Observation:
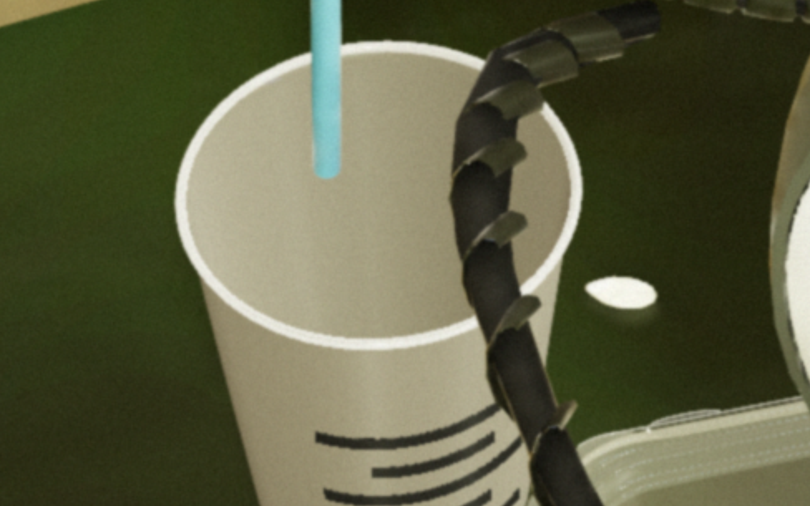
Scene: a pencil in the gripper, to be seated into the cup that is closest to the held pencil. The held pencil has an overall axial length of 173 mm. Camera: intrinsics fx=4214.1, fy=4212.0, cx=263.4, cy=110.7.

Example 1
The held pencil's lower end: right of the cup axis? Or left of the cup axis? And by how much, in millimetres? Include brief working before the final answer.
Bottom at (326, 170), cup at (377, 188)
Gap along the axis ≈ 26.2 mm
Pushed straight in, it lands at (332, 242)
Its miss has a component of 49.3 px left
Scale that way ≈ 4.17 px/mm
Offset = 49.3 / 4.17 = 11.8 mm
Answer: 11.8 mm left
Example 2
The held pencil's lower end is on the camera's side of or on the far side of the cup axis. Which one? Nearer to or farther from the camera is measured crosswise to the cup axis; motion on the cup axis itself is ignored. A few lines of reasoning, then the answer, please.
Bottom at (326, 170), cup at (377, 188)
Gap along the axis ≈ 26.2 mm
Pushed straight in, it lands at (332, 242)
Its miss has a component of 51.4 px towards the camera
Scale that way ≈ 3.15 px/mm
Offset = 51.4 / 3.15 = 16.3 mm
Answer: Camera's side
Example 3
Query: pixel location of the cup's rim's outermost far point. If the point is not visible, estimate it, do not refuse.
(367, 46)
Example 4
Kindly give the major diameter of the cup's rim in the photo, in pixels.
387
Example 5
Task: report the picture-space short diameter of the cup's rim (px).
288
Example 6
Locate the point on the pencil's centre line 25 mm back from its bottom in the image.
(326, 99)
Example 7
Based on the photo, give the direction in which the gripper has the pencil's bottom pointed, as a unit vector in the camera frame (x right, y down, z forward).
[0.01, 0.66, 0.75]
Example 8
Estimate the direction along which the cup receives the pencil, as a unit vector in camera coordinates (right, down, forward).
[0.06, 0.67, 0.74]
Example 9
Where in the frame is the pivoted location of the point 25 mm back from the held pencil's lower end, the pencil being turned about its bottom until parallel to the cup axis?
(321, 98)
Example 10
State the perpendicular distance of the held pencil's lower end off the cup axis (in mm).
20.2
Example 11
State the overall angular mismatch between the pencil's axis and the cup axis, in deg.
3
